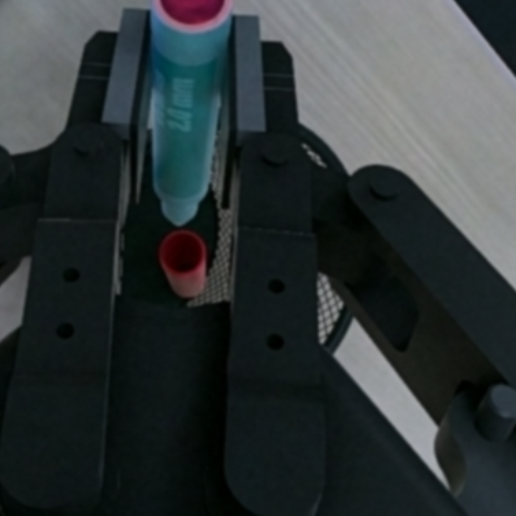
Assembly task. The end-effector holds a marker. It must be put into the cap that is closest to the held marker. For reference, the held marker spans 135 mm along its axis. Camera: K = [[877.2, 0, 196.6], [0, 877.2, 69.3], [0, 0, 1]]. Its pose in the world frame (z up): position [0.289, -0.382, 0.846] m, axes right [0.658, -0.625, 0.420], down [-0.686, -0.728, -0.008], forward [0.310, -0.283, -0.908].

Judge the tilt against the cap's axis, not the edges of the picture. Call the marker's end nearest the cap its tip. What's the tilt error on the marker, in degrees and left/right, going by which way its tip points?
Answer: 4° left

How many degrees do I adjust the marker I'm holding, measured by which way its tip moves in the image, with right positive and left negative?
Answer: 4°

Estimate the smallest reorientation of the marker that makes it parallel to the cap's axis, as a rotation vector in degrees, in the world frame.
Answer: [-2, -4, 3]

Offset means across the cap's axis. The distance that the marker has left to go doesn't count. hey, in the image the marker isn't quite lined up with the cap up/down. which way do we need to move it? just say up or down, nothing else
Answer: down

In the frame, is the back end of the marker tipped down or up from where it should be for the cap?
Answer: up

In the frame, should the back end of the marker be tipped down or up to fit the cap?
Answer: down

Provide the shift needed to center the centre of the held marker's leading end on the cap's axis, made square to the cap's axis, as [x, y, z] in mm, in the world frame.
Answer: [-2.0, -1.1, 0.8]

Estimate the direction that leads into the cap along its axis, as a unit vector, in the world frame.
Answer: [0.00, -0.60, -0.80]
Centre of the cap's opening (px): (182, 252)
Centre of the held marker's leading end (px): (178, 221)
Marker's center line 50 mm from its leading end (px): (182, 163)
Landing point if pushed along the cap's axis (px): (183, 246)
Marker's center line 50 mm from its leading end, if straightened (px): (168, 170)
